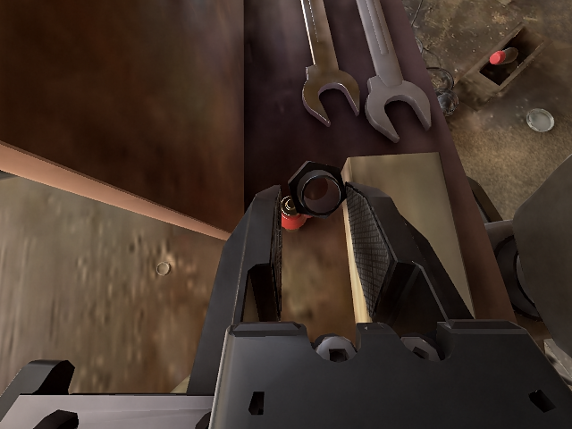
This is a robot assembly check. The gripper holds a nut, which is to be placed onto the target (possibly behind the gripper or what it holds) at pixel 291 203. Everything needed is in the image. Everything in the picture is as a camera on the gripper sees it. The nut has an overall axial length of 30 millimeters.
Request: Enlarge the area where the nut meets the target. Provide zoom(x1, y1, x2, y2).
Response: zoom(260, 130, 370, 240)
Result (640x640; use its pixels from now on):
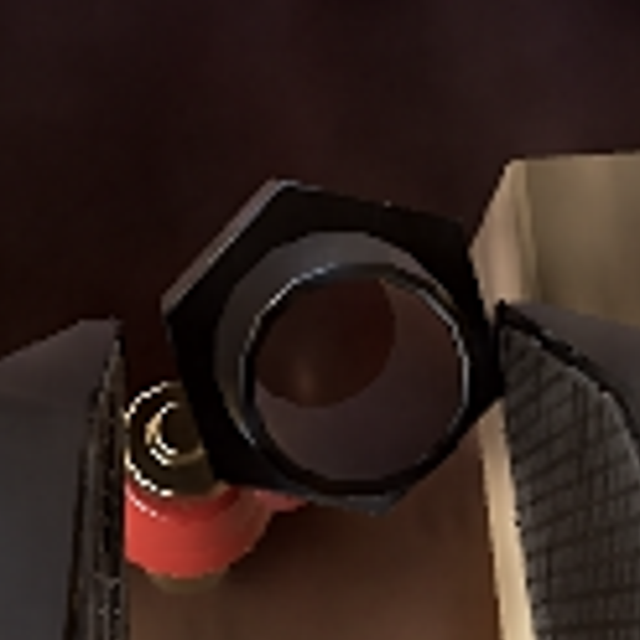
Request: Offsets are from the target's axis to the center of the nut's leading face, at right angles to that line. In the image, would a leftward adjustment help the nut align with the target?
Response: Yes
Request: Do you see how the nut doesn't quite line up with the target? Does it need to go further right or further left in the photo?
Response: It needs to go further left.
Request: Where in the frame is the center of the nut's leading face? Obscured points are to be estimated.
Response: (315, 328)
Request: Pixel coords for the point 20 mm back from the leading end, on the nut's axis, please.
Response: (341, 361)
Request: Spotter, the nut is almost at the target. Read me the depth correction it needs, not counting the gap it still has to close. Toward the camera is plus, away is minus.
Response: +6.4 mm
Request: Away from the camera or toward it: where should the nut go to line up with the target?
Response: Toward it
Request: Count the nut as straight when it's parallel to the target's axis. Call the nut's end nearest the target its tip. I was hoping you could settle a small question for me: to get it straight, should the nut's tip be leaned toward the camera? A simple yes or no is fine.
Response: Yes
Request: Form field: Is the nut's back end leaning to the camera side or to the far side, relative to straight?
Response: The back end leans 27° to the camera side.
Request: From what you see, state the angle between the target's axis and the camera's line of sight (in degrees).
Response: 17
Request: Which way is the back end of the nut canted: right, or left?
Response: It's canted right.
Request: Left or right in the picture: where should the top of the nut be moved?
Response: Left
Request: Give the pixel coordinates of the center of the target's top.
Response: (180, 427)
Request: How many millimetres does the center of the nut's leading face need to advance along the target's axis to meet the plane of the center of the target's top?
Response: 9.9 mm
